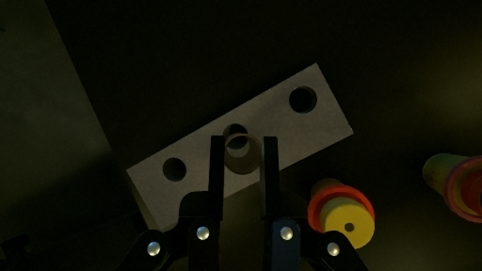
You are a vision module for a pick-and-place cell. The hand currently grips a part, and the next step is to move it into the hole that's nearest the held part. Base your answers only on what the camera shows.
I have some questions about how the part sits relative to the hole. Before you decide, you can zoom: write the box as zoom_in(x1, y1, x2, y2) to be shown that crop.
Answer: zoom_in(190, 90, 290, 190)
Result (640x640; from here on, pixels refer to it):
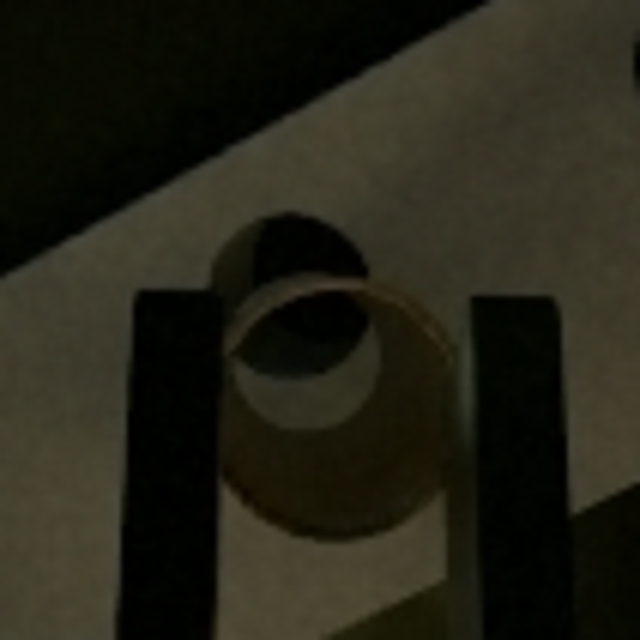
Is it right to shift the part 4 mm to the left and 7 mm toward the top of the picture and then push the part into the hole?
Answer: Not yet. Swing the part's rear end 10° to the left and 6° toward the bottom of the picture, pivoting on its leading end. Then make that move, and push it straight in.
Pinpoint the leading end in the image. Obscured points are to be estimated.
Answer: (306, 356)
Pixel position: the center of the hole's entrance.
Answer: (289, 296)
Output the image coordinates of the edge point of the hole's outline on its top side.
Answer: (289, 213)
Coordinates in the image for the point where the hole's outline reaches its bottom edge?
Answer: (289, 379)
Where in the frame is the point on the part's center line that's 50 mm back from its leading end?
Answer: (320, 381)
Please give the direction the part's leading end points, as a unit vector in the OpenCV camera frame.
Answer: [-0.04, -0.01, 1.00]
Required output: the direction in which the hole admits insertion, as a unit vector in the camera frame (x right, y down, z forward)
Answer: [0.14, -0.12, 0.98]
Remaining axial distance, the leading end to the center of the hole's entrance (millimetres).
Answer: Can't tell exactly from nearly end-on: probably 3 to 27 mm. A look from the side would settle it.
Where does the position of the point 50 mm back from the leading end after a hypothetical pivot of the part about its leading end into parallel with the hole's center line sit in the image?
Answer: (231, 434)
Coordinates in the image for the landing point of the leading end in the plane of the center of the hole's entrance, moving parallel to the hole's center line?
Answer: (318, 344)
